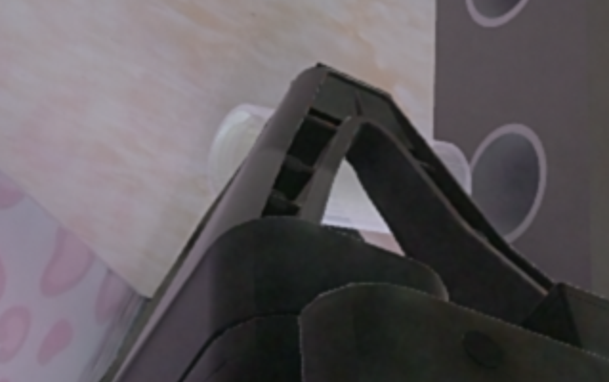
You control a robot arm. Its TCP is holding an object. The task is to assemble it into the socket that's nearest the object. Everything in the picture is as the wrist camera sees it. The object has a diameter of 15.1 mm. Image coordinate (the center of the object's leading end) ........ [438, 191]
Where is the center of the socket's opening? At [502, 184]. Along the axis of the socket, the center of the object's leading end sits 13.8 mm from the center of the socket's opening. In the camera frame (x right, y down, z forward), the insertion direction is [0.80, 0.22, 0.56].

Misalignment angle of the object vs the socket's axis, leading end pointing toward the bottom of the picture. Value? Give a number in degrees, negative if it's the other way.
-4
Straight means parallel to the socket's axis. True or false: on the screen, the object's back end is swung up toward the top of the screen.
False
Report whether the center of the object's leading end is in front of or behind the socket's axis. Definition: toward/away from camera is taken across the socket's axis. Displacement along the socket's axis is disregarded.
in front
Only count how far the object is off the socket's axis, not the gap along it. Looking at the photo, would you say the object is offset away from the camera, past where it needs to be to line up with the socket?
No
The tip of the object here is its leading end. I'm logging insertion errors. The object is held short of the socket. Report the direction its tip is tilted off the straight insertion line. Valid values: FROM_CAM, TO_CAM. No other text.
FROM_CAM
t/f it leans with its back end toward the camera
true
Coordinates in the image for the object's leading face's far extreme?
[408, 182]
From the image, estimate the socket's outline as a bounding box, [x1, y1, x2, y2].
[468, 132, 539, 237]
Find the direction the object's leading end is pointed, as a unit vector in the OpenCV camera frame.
[0.78, 0.13, 0.62]
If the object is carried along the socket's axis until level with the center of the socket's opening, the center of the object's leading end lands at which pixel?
[505, 209]
